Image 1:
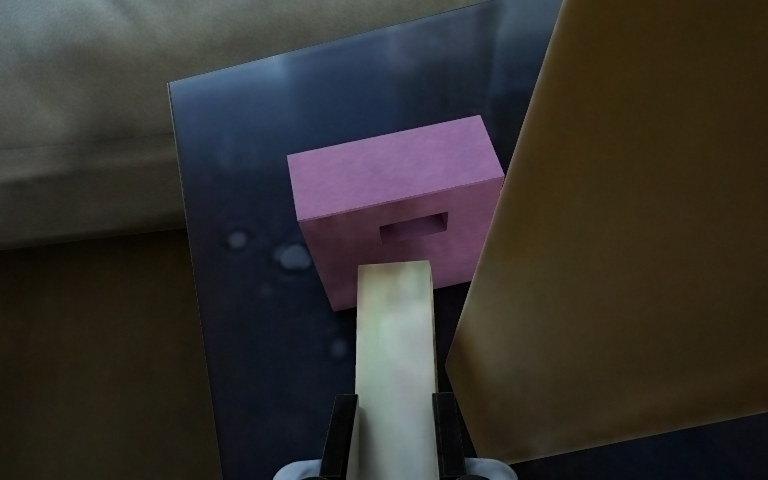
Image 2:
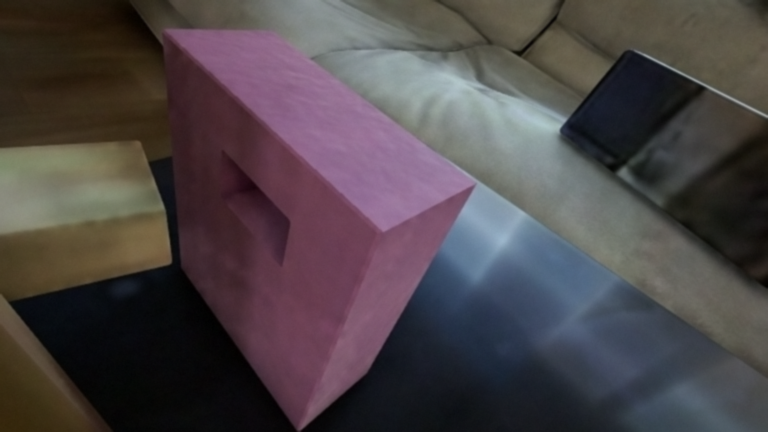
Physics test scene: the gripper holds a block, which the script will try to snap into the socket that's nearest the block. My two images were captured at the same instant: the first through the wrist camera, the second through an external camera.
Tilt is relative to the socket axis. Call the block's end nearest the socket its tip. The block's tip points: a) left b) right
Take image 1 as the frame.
b
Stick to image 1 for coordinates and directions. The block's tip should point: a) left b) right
a
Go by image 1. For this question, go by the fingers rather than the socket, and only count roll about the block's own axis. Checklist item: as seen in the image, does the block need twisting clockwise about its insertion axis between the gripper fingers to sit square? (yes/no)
Yes
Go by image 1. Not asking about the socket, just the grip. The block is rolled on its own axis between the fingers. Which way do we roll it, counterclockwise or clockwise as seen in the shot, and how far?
Clockwise, 6°
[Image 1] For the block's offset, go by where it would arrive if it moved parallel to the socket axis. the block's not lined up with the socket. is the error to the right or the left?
to the left
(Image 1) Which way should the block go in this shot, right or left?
It should go right.
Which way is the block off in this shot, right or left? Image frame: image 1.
It's off to the left.
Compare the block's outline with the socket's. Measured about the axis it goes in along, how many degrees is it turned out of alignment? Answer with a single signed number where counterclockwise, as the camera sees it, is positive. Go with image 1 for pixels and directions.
+5 degrees
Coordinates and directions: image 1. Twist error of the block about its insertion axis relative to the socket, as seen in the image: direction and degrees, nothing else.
counterclockwise 5°
